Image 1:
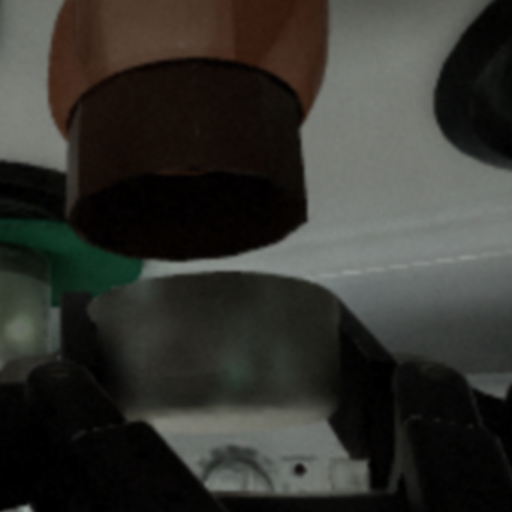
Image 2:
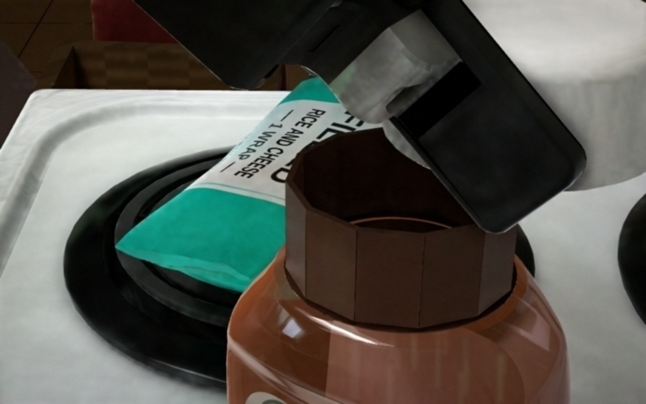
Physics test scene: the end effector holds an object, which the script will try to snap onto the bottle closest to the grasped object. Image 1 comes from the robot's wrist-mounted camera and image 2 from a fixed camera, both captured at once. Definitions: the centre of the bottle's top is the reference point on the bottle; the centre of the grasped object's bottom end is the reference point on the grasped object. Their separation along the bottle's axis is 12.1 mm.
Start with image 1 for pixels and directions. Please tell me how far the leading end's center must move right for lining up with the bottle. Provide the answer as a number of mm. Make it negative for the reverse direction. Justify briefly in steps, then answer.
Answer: Leading end at [207, 310], bottle at [185, 222]
Gap along the axis ≈ 12.1 mm
Pushed straight on, it lands at [205, 258]
Its miss has a component of 18.7 px right
Scale that way ≈ 4.75 px/mm
Offset = 18.7 / 4.75 = 3.9 mm
Final answer: -3.9

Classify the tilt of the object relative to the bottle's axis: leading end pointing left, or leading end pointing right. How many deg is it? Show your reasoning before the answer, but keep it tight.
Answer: Leading end at [207, 310]
20 mm back along its center line: [213, 401]
If it were straight, that would be at [211, 401]
The difference has a component of 1.5 px right
At about 4.81 px/mm, that's 1.5 / 4.81 = 0.3 mm
Its rear end leans asin(0.3 / 20) = 1° that way, so its leading end points left
Final answer: 1° left

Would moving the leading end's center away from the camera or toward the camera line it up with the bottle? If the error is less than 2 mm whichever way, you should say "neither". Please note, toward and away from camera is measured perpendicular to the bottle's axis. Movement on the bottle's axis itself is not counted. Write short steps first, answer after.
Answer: Image 1: leading end at [207, 310], bottle at [185, 222]
Image 2: leading end at [521, 128], bottle at [404, 176]
Let g be the gap along the axis, d the offset away from image 1's camera, and s the offset to the right in image 1
s ≈ 3.9 mm
In image 1 it looks 19.6 mm out along the axis: 0.92 g + 0.39 d - 0.01 s = 19.6
In image 2 it looks 22.0 mm across the axis (right is positive): 0.97 d + 0.23 s = 22.0
Solving: g = 12.1 mm, d = 21.8 mm
Final answer: toward
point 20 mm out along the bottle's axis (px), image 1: [188, 319]
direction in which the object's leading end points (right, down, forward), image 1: [0.01, -0.94, 0.35]
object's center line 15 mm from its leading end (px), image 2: [529, 55]
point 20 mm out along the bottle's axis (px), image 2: [409, 84]
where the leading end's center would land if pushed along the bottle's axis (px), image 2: [515, 184]
